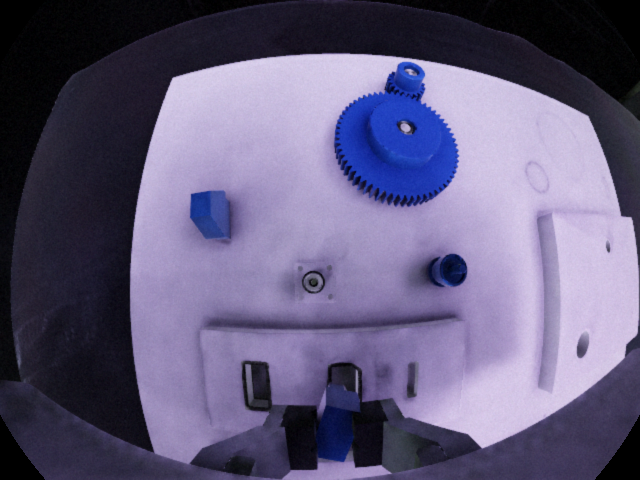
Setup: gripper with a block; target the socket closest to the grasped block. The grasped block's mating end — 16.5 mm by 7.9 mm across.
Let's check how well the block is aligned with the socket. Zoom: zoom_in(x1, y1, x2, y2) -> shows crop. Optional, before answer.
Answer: zoom_in(280, 340, 390, 450)
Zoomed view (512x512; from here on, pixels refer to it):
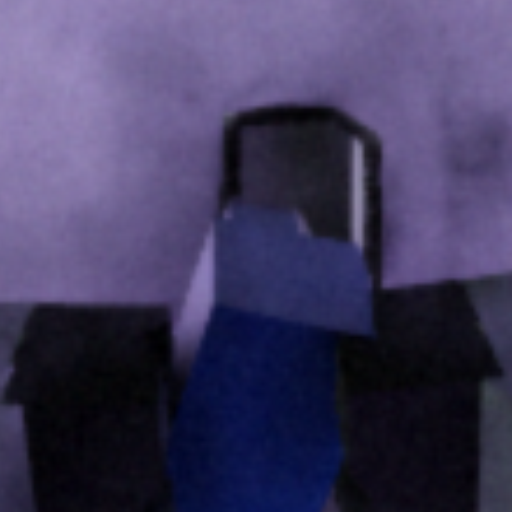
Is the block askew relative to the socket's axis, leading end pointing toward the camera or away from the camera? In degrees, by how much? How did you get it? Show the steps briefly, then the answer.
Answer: If it were straight, the block would be seen about 27° from end-on
It's seen about 27° from end-on
Its tail end leans 27 - 27 = 0°
=> 0 degrees
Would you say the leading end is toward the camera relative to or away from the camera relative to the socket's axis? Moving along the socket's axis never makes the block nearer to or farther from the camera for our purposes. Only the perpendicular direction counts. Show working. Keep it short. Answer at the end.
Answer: Leading end at (247, 283), socket at (302, 225)
Gap along the axis ≈ 2.7 mm
Pushed straight in, it lands at (246, 270)
Its miss has a component of 37.1 px away from the camera
Scale that way ≈ 9.68 px/mm
Offset = 37.1 / 9.68 = 3.8 mm
=> away
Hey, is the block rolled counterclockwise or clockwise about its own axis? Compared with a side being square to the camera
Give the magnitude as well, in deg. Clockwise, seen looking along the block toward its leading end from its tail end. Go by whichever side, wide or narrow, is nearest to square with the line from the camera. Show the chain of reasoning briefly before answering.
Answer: Across its leading end, its midline runs from (203, 273) to (291, 291)
Square to the camera, that would run from (202, 285) to (293, 280)
So it's rolled about 18° clockwise
=> clockwise, 18 degrees
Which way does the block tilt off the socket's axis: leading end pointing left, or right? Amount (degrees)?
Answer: 0 degrees
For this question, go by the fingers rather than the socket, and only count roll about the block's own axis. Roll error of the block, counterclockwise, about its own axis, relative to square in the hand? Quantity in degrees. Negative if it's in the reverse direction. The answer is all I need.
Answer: -18
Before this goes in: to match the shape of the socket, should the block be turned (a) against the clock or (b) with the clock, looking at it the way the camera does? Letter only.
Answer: a
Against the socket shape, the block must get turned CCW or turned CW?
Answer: CCW
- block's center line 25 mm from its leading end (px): (256, 435)
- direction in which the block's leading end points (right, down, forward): [0.03, 0.17, 0.98]
